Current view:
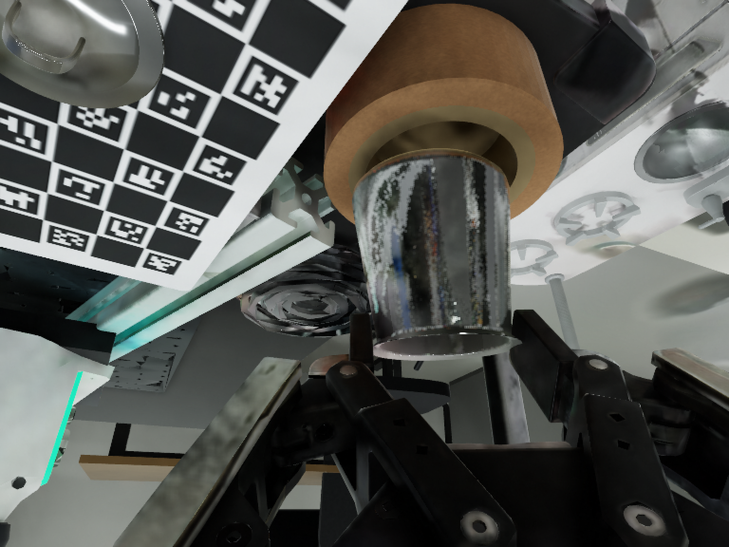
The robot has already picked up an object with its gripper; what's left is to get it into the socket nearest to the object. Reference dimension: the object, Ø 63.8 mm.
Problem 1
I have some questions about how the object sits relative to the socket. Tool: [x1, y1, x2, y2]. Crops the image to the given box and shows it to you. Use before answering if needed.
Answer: [170, 0, 600, 430]
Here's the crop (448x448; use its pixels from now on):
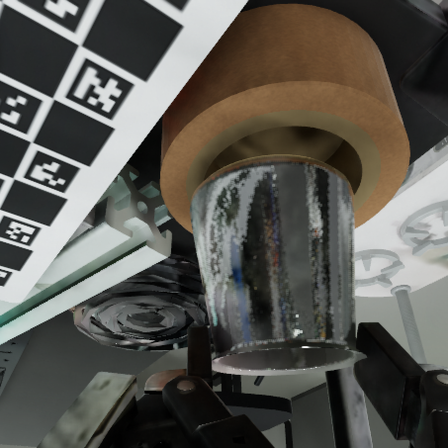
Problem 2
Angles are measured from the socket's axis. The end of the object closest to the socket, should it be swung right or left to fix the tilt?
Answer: It should be swung left.
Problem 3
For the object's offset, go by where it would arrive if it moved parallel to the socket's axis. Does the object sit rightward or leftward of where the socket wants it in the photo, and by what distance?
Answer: Leftward, 5.3 mm
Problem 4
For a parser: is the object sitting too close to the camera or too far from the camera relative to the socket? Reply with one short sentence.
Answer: It is too close to the camera.
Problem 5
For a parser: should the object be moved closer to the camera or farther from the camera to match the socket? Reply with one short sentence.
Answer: It should be moved farther from the camera.
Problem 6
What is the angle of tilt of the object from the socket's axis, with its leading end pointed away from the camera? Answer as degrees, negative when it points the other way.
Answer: -10
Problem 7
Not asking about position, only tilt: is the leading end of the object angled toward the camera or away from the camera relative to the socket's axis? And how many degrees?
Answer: Toward, 10 deg
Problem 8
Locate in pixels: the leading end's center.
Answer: (268, 194)
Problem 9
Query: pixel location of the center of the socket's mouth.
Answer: (281, 187)
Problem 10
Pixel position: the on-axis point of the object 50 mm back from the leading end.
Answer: (277, 314)
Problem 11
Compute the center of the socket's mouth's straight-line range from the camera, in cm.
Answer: 20.1 cm
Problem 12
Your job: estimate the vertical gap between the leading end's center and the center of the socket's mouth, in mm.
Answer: 6.9 mm
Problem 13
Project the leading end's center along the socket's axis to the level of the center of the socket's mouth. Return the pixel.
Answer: (267, 181)
